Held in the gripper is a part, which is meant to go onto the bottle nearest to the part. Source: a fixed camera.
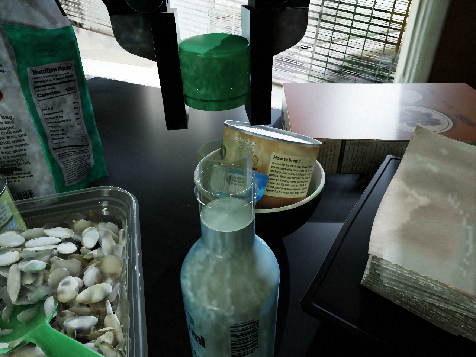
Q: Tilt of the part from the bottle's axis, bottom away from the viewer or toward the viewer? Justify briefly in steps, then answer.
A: Bottom at (216, 95)
10 mm back along its center line: (215, 68)
If it were straight, that would be at (215, 67)
The difference has a component of 0.6 px toward the viewer
At about 0.77 px/mm, that's 0.6 / 0.77 = 0.8 mm
Its top leans asin(0.8 / 10) = 5° that way, so its bottom points away from the viewer
=> Away
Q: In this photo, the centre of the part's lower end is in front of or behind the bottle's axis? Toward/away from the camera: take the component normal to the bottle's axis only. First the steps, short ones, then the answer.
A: Bottom at (216, 95), bottle at (224, 149)
Gap along the axis ≈ 19.1 mm
Pushed straight on, it lands at (219, 143)
Its miss has a component of 6.3 px away from the viewer
Scale that way ≈ 1.2 px/mm
Offset = 6.3 / 1.2 = 5.2 mm
=> Behind
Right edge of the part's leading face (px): (251, 94)
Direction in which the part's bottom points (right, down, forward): [0.02, 0.79, 0.61]
